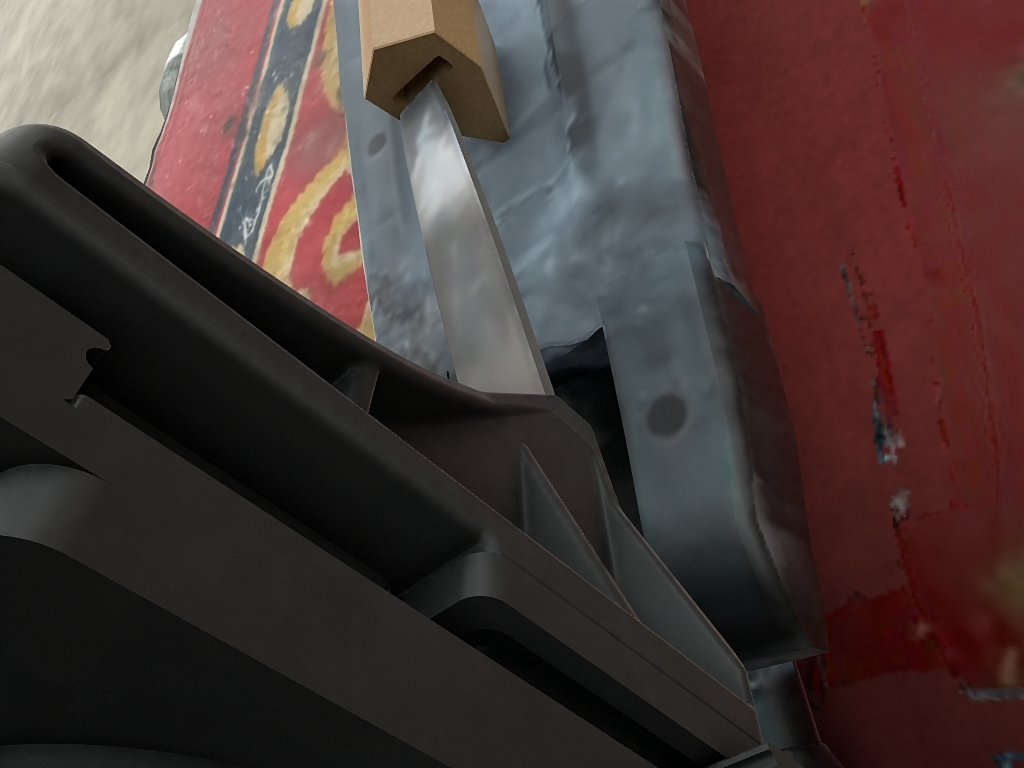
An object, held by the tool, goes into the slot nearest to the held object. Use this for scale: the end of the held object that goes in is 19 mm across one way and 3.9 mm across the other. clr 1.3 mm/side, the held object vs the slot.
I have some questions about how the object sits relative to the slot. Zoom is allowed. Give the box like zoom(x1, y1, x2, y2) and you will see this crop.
zoom(310, 40, 610, 340)
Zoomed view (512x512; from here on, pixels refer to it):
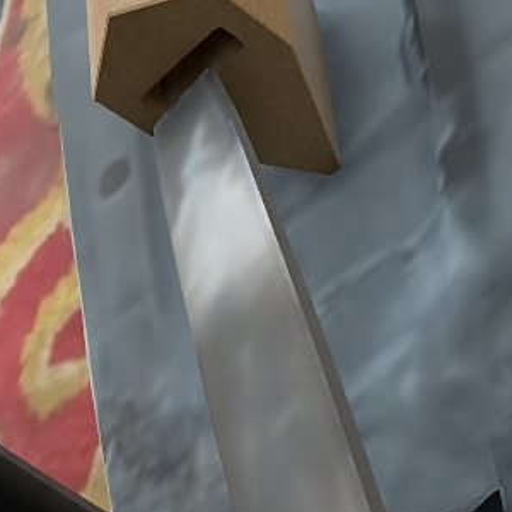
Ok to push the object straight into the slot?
No. Tilt the object's rear end 6° left and 9° away from the camera, pivoting on its leading end. Shift the object 1.6 mm right and 2.4 mm toward the camera. Then push it straight in.
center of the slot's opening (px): (191, 73)
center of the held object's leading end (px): (184, 100)
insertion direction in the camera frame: [-0.13, -0.88, 0.46]
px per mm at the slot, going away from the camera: 4.6
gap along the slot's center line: 3.8 mm
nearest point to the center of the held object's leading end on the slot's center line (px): (192, 88)
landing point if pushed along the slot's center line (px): (182, 84)
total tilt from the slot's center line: 11°
